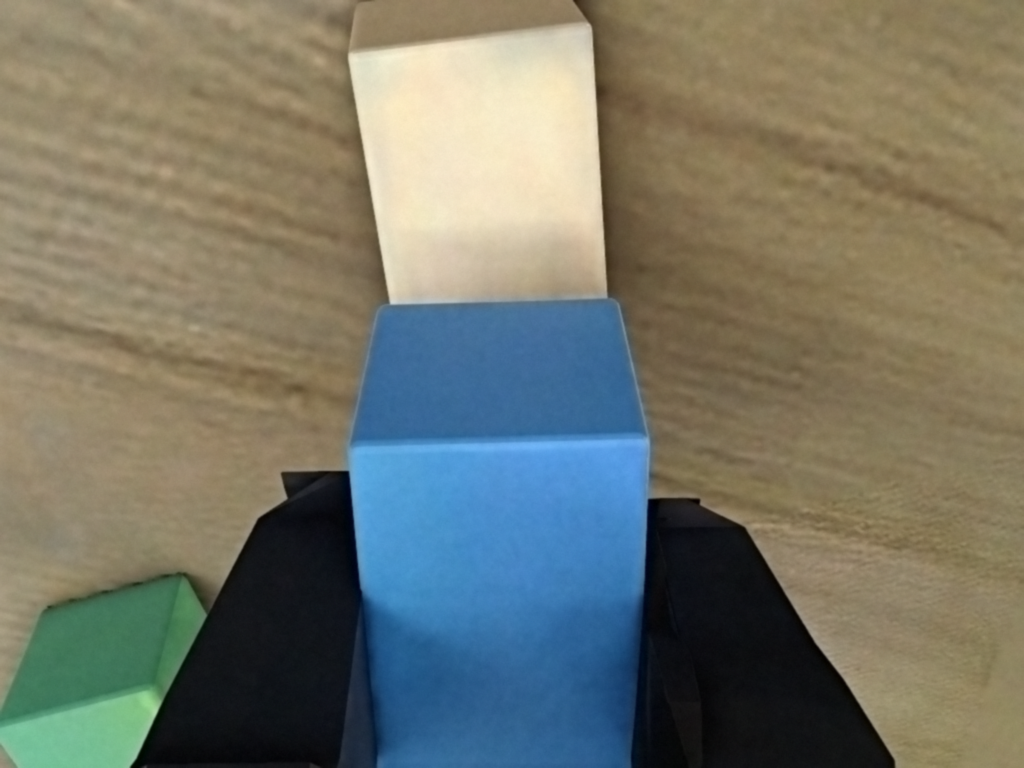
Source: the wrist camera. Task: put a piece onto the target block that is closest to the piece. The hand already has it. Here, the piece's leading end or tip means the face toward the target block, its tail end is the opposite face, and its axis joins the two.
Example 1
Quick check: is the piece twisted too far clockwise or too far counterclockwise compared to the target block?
clockwise
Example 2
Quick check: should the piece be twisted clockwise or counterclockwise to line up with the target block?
counterclockwise
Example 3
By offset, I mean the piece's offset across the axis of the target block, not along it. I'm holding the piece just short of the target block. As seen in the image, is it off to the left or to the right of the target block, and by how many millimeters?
To the left, 3.9 mm
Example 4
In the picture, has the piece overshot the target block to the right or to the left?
It has overshot to the left.
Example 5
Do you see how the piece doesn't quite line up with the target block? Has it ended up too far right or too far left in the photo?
It's ended up too far left.
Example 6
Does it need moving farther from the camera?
No.
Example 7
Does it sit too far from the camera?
Yes.
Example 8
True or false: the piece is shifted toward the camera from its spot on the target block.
False
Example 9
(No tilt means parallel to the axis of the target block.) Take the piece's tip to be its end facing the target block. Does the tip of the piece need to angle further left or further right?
Further left
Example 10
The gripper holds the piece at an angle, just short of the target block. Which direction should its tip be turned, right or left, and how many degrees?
Left, 5 degrees
